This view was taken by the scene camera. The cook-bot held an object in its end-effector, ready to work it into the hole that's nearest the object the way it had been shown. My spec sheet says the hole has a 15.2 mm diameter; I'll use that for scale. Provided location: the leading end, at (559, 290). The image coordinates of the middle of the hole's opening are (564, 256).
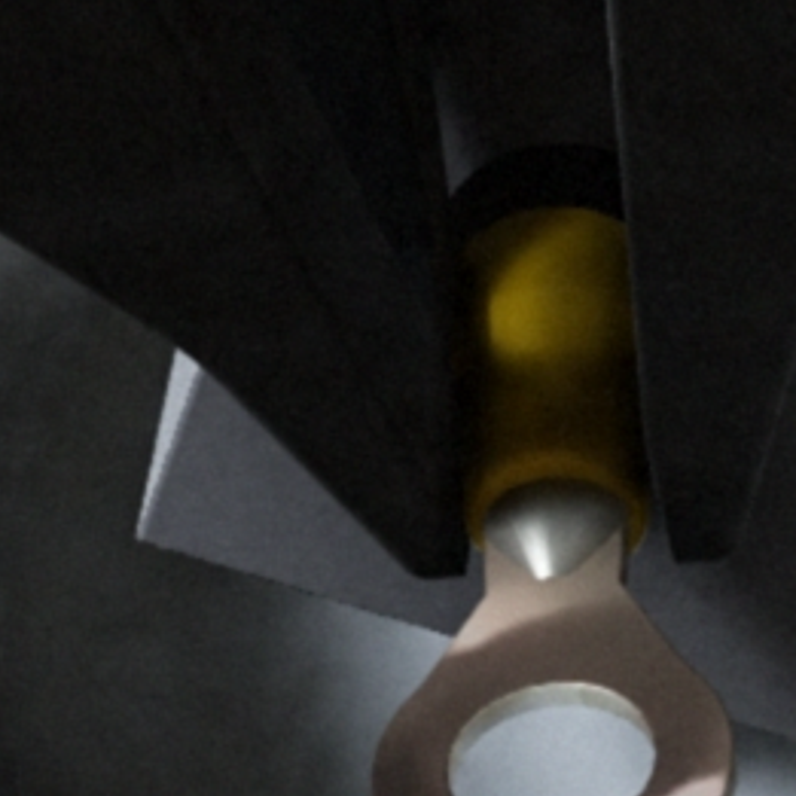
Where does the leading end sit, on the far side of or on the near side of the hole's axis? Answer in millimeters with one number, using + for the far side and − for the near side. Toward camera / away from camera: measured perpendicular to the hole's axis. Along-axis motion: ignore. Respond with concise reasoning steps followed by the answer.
Leading end at (559, 290), hole at (564, 256)
Gap along the axis ≈ 7.8 mm
Pushed straight in, it lands at (561, 218)
Its miss has a component of 37.9 px to the near side
Scale that way ≈ 14.85 px/mm
Offset = 37.9 / 14.85 = 2.6 mm
=> -2.6
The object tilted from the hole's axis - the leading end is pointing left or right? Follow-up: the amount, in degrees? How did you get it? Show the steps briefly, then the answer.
Leading end at (559, 290)
30 mm back along its center line: (554, 676)
If it were straight, that would be at (547, 623)
The difference has a component of 8.8 px right
At about 20.86 px/mm, that's 8.8 / 20.86 = 0.4 mm
Its back end leans asin(0.4 / 30) = 1° that way, so its leading end points left
=> 1° left
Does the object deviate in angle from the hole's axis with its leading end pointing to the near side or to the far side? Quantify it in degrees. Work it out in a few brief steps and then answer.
Leading end at (559, 290)
30 mm back along its center line: (554, 676)
If it were straight, that would be at (547, 623)
The difference has a component of 54.6 px to the far side
At about 16.54 px/mm, that's 54.6 / 16.54 = 3.3 mm
Its back end leans asin(3.3 / 30) = 6° that way, so its leading end points to the near side
=> 6° to the near side
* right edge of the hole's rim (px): (696, 261)
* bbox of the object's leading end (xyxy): [449, 202, 670, 375]
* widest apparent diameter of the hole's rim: 263 px
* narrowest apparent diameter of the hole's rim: 223 px
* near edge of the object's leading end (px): (562, 202)
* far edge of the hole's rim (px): (560, 367)
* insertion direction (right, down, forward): [0.09, -0.50, 0.86]
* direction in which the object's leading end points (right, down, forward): [0.07, -0.59, 0.81]
